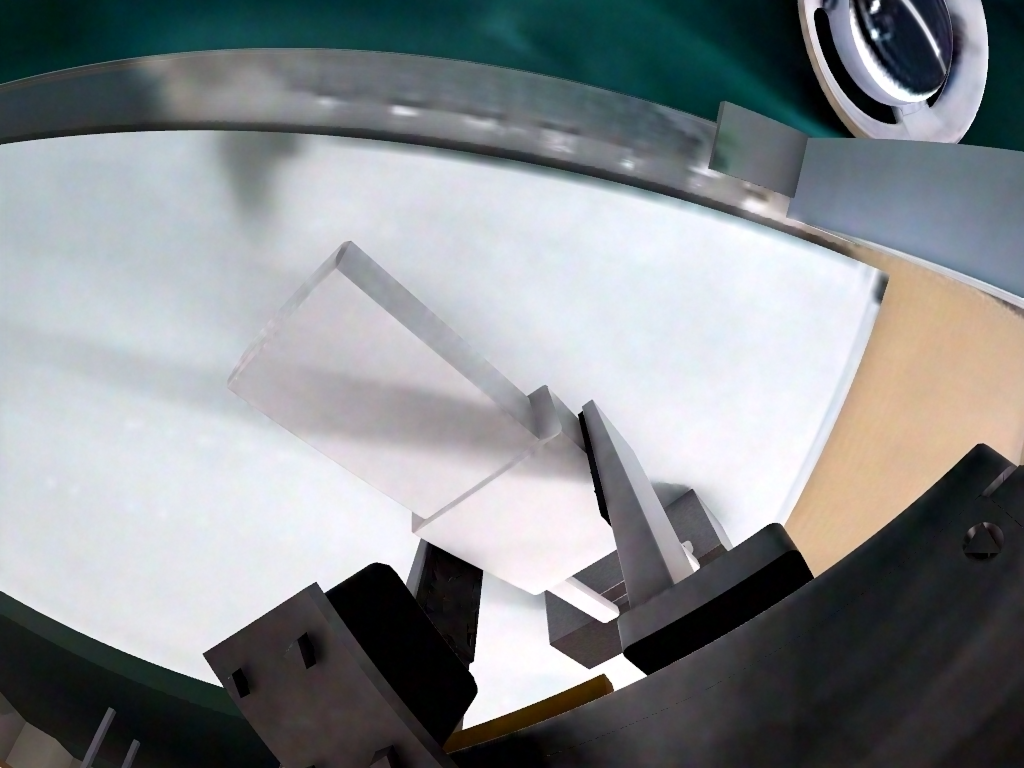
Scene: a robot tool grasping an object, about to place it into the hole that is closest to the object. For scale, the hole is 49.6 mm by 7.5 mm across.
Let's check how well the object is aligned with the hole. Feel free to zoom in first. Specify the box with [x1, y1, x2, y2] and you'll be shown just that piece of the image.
[310, 210, 810, 710]
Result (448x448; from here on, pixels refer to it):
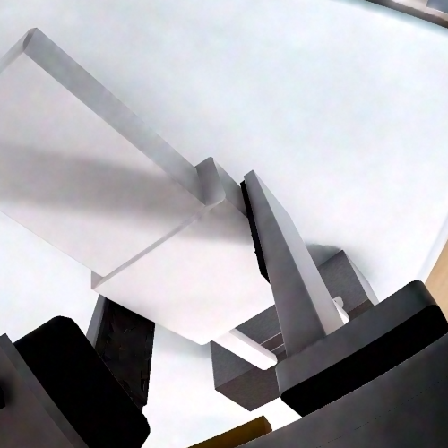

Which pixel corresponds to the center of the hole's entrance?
(294, 330)

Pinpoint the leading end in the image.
(304, 342)

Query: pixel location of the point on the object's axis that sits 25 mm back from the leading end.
(278, 324)

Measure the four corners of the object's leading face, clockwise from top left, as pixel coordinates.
(260, 361), (345, 310), (350, 320), (263, 371)

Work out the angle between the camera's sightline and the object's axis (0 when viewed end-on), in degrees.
33

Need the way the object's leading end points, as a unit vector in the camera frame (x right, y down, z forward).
[0.63, 0.59, 0.50]

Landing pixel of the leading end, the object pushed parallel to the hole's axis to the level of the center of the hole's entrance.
(305, 343)

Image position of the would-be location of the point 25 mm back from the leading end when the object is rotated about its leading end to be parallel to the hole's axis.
(275, 316)

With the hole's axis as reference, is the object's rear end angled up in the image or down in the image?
Down

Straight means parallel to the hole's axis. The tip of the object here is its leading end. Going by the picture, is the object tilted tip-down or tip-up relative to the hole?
tip-up

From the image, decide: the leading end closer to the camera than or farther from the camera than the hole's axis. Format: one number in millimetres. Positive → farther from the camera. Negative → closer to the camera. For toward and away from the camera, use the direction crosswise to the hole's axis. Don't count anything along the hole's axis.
-12

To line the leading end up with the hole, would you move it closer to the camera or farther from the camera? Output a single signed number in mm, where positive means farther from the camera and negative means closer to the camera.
12

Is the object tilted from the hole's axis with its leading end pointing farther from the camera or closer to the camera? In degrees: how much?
10° farther

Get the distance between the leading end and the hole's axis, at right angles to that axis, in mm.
12
